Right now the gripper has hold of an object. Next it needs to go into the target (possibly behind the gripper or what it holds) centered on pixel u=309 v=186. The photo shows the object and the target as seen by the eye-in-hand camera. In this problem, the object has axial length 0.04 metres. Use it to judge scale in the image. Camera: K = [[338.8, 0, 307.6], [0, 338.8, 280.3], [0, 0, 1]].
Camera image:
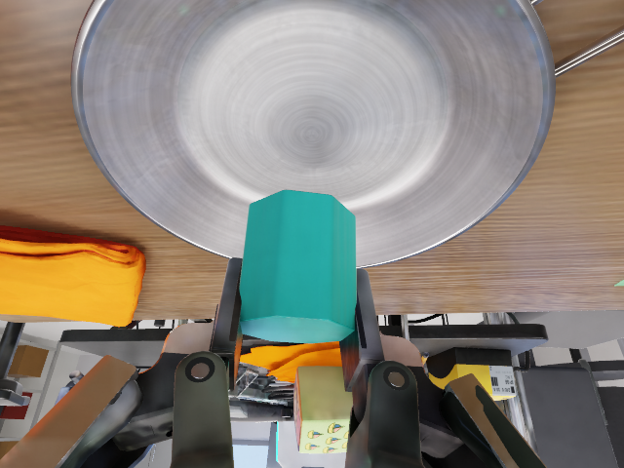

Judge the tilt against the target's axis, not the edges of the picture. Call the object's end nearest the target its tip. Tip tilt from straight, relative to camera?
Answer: 3° toward the camera.

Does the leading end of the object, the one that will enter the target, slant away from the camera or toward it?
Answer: toward

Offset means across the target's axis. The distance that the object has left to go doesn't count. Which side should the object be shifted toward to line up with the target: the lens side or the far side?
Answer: the lens side

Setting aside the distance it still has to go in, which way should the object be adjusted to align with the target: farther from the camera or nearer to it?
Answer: Nearer

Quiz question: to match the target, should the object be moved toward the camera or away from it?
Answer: Toward it

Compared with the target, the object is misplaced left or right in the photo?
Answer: Left
